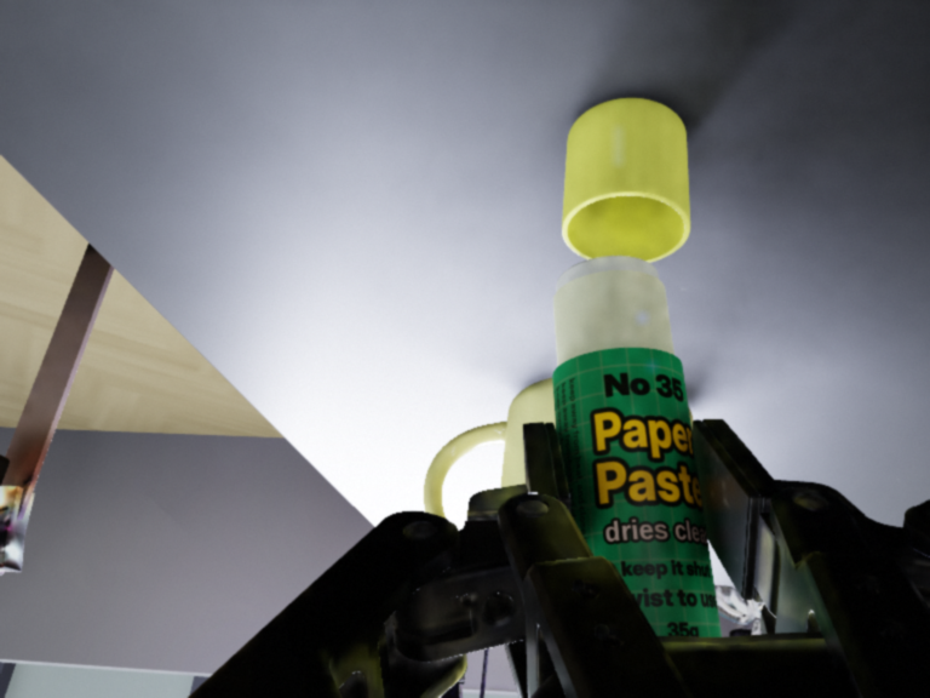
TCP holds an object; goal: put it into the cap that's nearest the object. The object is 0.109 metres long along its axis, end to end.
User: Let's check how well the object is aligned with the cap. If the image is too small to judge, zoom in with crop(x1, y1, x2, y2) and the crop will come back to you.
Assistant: crop(360, 100, 920, 660)
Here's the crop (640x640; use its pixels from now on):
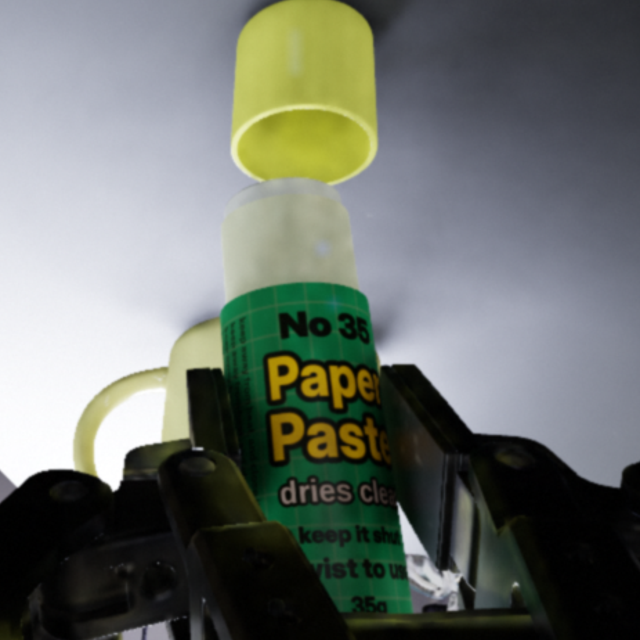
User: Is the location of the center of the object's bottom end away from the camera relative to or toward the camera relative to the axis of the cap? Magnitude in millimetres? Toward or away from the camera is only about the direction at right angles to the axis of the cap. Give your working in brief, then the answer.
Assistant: Leading end at (281, 204), cap at (302, 150)
Gap along the axis ≈ 9.0 mm
Pushed straight in, it lands at (282, 169)
Its miss has a component of 19.4 px away from the camera
Scale that way ≈ 2.67 px/mm
Offset = 19.4 / 2.67 = 7.3 mm
Answer: Away, 7.3 mm
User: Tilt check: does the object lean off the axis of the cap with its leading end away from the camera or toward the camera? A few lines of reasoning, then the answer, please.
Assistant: If it were straight, the object would be seen about 58° from end-on
It's seen about 62° from end-on
Its rear end leans 62 - 58 = 4° away from the camera, so its leading end points toward the camera
Answer: Toward
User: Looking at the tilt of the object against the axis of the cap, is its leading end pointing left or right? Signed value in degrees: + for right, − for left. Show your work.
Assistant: Leading end at (281, 204)
50 mm back along its center line: (306, 434)
If it were straight, that would be at (277, 429)
The difference has a component of 29.2 px right
At about 5.35 px/mm, that's 29.2 / 5.35 = 5.5 mm
Its rear end leans asin(5.5 / 50) = 6° that way, so its leading end points left
Answer: -6
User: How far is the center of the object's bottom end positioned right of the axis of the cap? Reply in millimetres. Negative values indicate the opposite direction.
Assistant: -4.3
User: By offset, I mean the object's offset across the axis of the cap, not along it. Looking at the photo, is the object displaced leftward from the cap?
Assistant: Yes
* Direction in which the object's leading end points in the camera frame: [-0.02, -0.92, 0.40]
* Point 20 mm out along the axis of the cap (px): (302, 232)
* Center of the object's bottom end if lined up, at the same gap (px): (302, 186)
